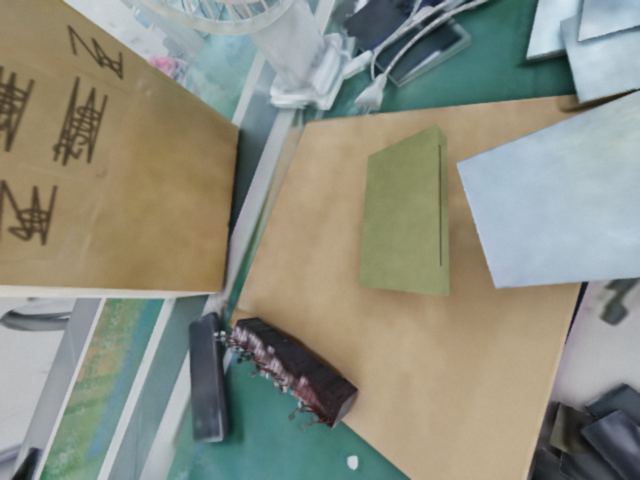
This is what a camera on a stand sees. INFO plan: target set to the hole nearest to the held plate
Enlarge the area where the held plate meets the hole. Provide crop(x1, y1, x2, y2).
crop(340, 70, 640, 370)
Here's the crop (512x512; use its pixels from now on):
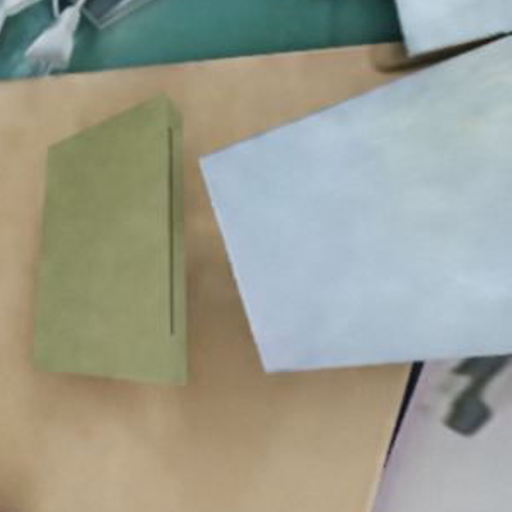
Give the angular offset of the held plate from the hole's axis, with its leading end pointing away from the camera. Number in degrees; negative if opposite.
-14
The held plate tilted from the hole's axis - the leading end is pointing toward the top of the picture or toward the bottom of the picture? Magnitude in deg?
down, 7°
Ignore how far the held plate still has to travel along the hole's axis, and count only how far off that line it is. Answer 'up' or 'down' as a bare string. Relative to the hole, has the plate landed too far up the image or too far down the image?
down
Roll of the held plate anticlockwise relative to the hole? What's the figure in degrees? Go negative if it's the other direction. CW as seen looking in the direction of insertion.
1
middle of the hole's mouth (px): (171, 225)
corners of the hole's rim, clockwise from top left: (169, 127), (171, 130), (173, 334), (170, 334)
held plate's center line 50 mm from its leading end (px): (461, 197)
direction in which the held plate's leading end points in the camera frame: [-0.78, 0.24, 0.58]
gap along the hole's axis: 15.3 mm
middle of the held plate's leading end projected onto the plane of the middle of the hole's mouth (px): (178, 260)
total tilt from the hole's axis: 15°
